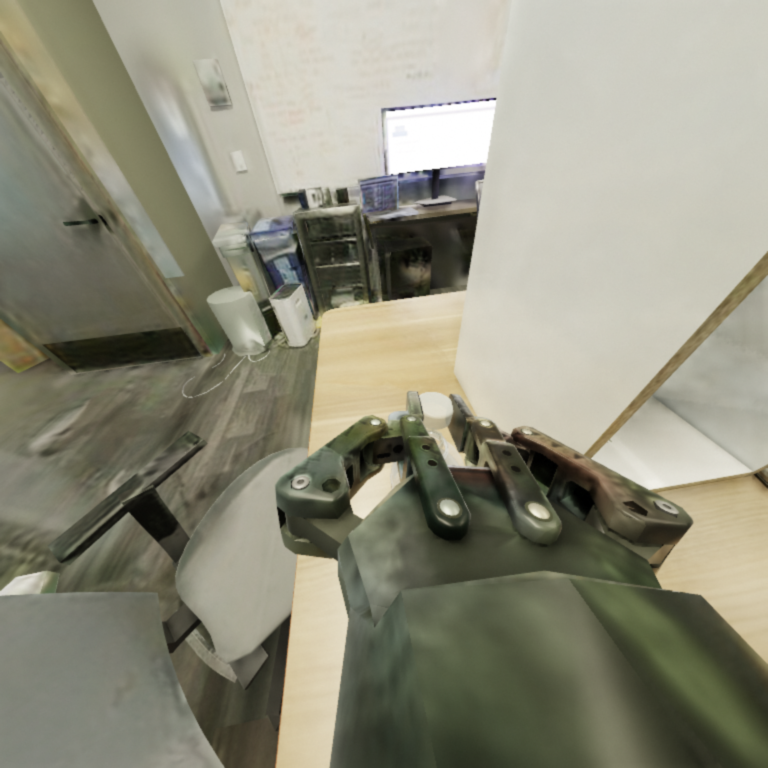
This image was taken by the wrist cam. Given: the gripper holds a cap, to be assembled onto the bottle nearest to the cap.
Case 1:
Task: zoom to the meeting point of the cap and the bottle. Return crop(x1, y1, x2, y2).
crop(370, 370, 470, 470)
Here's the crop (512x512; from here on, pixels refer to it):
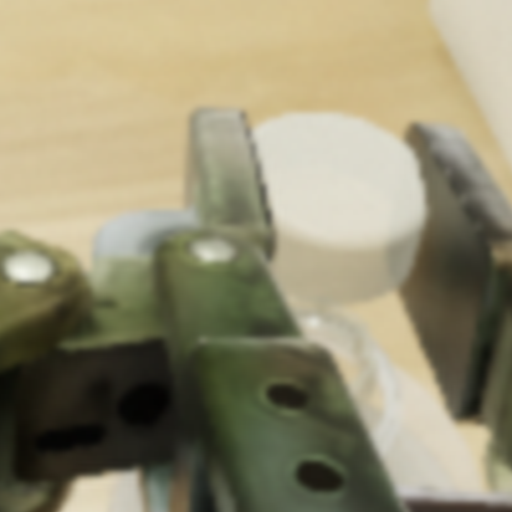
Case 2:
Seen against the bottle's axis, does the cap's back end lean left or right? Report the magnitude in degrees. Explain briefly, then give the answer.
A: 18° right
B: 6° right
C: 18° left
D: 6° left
Lower end at (319, 232)
10 mm back along its center line: (332, 177)
If it were straight, that would be at (324, 182)
The difference has a component of 7.6 px right
At about 8.0 px/mm, that's 7.6 / 8.0 = 1.0 mm
Its back end leans asin(1.0 / 10) = 6° that way, so its lower end points left
Answer: B
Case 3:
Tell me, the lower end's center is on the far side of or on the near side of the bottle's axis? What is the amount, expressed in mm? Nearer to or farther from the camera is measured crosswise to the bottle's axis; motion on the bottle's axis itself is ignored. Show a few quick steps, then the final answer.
Lower end at (319, 232), bottle at (308, 348)
Gap along the axis ≈ 25.4 mm
Pushed straight on, it lands at (308, 343)
Its miss has a component of 4.7 px to the far side
Scale that way ≈ 5.7 px/mm
Offset = 4.7 / 5.7 = 0.8 mm
Answer: far side, 0.8 mm
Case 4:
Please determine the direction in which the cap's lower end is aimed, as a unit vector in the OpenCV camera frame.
[-0.04, 0.78, 0.62]
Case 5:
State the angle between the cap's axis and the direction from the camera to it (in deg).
46°
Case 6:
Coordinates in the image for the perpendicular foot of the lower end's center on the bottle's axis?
(318, 237)
